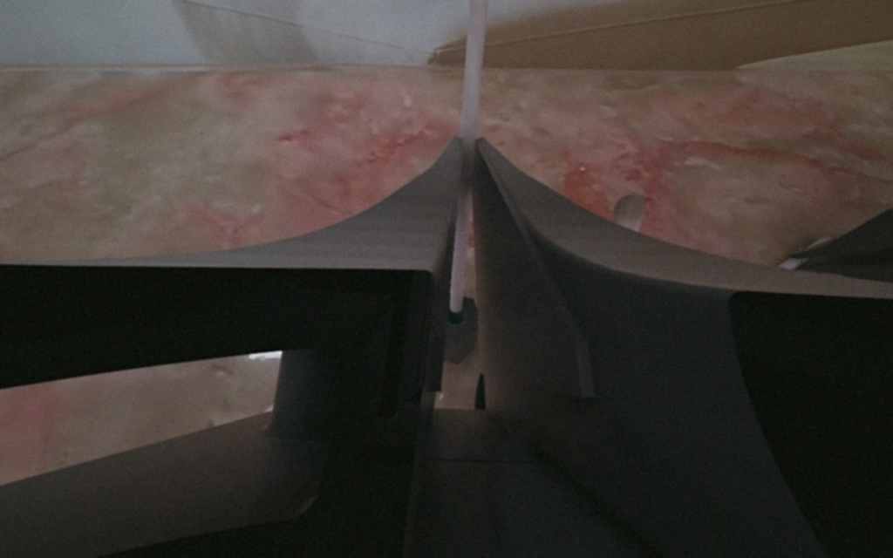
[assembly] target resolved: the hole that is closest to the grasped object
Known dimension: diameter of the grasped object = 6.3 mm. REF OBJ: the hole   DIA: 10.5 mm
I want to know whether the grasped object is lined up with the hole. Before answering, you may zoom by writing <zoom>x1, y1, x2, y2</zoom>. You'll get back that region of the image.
<zoom>410, 250, 510, 350</zoom>
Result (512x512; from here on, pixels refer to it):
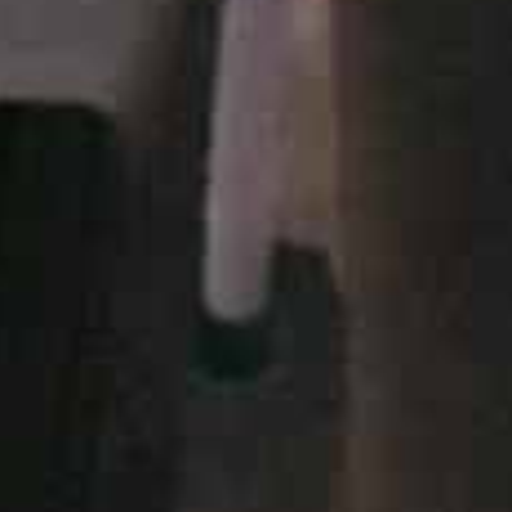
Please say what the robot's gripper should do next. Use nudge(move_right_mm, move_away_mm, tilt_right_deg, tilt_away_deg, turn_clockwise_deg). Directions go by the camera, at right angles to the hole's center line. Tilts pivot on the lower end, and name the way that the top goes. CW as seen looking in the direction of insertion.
nudge(0.3, -1.8, 2, -10, 0)
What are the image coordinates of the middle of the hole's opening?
(233, 336)
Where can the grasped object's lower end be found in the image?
(234, 307)
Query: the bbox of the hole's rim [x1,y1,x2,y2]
[184, 290, 283, 383]
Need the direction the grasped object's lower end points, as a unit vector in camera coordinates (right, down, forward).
[-0.02, 0.64, 0.77]
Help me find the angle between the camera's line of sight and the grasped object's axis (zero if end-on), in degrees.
35°
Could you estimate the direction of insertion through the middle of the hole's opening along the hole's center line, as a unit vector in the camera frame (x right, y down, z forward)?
[-0.03, 0.50, 0.86]
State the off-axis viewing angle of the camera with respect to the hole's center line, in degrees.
24°
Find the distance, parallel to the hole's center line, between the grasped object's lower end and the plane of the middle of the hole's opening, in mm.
3 mm
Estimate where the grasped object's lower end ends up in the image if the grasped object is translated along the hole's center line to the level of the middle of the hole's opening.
(232, 320)
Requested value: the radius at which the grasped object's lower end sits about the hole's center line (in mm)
2 mm
